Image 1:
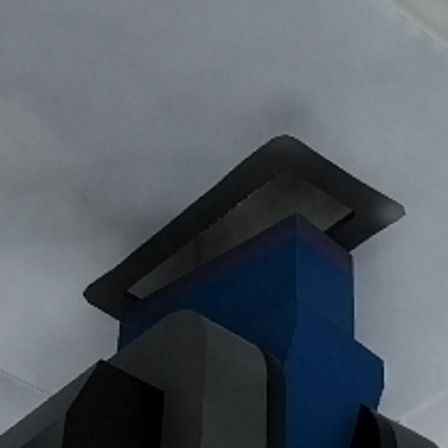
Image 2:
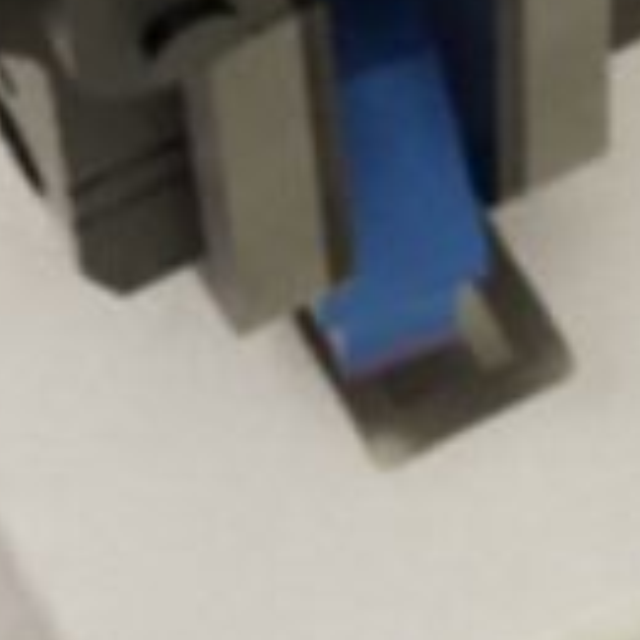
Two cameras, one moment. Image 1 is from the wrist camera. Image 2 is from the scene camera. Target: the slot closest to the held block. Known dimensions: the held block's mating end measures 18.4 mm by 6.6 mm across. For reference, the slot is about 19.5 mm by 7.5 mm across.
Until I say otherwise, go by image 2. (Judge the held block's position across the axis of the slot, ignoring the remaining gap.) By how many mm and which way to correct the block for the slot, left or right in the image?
1.7 mm right

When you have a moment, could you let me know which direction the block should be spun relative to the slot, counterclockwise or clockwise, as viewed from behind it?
Counterclockwise

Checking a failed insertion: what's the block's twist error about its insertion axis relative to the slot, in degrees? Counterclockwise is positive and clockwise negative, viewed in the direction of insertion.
-7°

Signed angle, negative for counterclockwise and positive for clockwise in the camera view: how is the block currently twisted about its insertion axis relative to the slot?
7°

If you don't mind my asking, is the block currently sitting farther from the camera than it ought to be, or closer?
farther

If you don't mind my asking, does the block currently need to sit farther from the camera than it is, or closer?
closer

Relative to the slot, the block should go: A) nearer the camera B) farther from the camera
A
